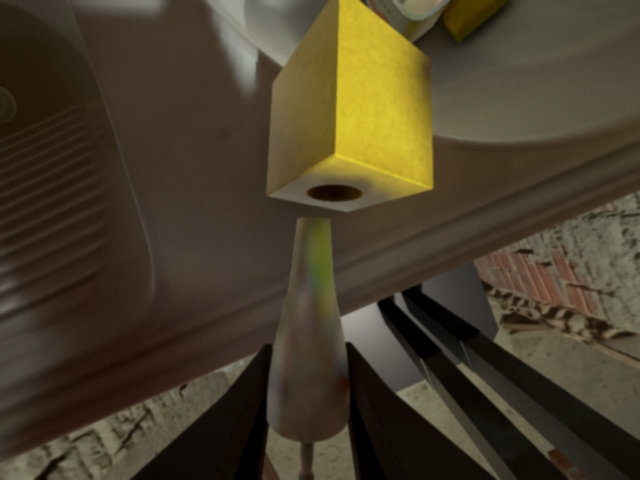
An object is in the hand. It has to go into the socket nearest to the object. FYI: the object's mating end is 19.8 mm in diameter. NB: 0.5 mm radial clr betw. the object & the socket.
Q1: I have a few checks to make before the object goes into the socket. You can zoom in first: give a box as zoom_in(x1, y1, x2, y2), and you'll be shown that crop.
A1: zoom_in(170, 170, 480, 480)
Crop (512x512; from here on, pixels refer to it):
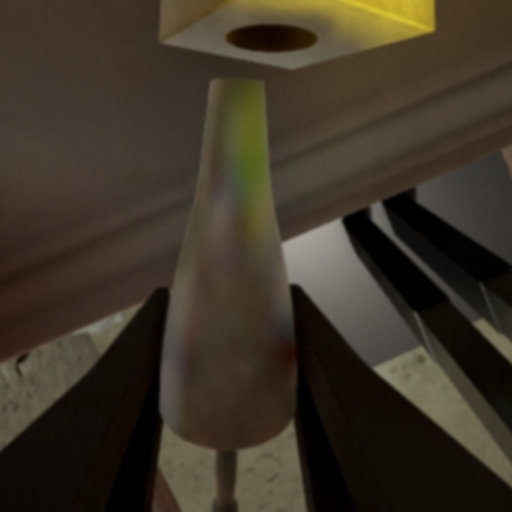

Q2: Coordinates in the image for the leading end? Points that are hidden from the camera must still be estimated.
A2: (237, 81)

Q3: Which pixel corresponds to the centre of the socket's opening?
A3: (271, 39)

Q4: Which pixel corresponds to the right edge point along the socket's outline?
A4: (317, 41)

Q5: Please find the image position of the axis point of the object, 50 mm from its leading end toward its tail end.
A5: (230, 309)

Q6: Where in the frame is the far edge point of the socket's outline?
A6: (269, 52)

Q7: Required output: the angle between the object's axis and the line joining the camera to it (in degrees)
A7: 84 degrees

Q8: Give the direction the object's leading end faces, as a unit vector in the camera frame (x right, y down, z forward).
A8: [0.03, -1.00, 0.03]

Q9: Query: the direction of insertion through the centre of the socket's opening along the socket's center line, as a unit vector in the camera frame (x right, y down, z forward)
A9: [0.03, -0.99, 0.12]

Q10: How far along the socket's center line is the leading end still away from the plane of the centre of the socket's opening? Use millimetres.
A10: 10 mm

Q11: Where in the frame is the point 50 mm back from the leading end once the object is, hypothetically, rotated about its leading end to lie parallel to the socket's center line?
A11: (228, 317)

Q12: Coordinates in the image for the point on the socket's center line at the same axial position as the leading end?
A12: (270, 82)

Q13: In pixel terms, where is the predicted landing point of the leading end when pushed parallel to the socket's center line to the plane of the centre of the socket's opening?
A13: (238, 39)

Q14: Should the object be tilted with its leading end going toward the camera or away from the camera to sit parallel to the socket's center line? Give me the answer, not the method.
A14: away

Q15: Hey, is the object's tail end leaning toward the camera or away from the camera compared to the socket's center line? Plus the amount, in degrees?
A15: away, 5 degrees
